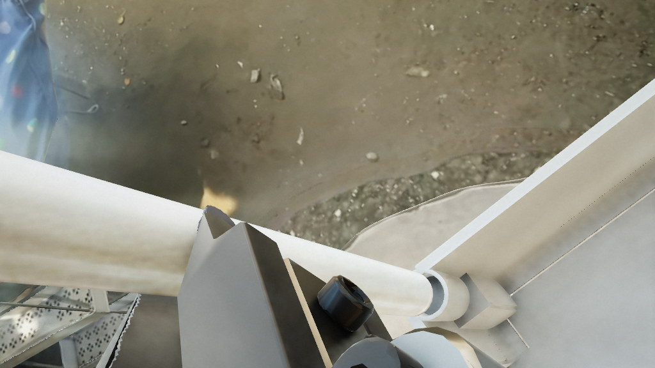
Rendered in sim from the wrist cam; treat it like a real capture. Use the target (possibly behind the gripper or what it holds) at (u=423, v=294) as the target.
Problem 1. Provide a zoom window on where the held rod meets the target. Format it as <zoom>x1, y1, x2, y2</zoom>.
<zoom>350, 218, 500, 368</zoom>
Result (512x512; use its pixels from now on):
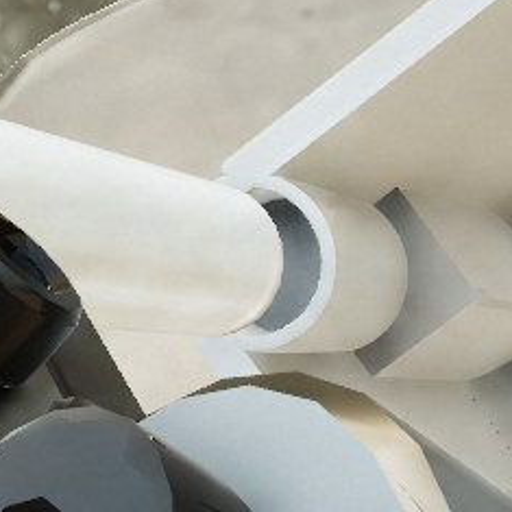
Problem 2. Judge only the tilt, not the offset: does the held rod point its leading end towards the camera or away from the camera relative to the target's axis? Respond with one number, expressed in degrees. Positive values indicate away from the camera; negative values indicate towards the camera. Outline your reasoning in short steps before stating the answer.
Leading end at x=211, y=260
30 mm back along its center line: x=99, y=239
If it were straight, that would be at x=95, y=244
The difference has a component of 3.5 px towards the camera
At about 11.33 px/mm, that's 3.5 / 11.33 = 0.3 mm
Its back end leans asin(0.3 / 30) = 1° that way, so its leading end points away from the camera
Answer: 1
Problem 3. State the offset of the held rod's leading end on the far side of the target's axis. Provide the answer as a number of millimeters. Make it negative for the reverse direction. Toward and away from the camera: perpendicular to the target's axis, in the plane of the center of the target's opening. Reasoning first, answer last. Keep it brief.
Leading end at x=211, y=260, target at x=249, y=261
Gap along the axis ≈ 18.2 mm
Pushed straight in, it lands at x=268, y=267
Its miss has a component of 19.6 px towards the camera
Scale that way ≈ 9.45 px/mm
Offset = 19.6 / 9.45 = 2.1 mm
Answer: -2.1
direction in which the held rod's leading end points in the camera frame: [0.43, 0.21, 0.88]
